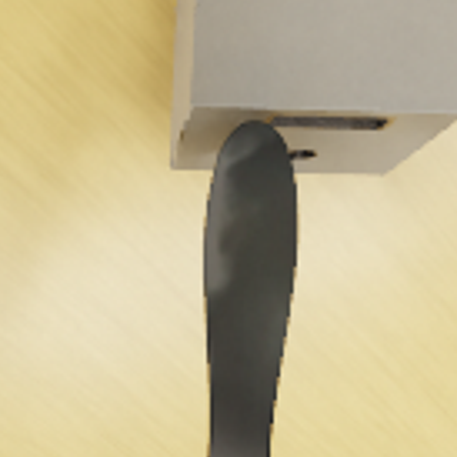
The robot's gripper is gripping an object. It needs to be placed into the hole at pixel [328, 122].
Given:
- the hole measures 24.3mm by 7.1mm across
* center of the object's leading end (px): (255,122)
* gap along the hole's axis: 1 mm
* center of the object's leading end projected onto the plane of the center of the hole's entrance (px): (256,115)

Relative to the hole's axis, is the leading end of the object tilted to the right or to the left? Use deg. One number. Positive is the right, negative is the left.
-1

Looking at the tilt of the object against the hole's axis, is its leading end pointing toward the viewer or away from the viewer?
away

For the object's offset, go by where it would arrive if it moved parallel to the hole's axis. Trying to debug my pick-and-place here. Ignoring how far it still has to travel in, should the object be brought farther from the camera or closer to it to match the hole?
Farther

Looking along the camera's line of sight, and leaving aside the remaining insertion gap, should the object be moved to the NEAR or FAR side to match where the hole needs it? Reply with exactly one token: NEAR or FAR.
FAR
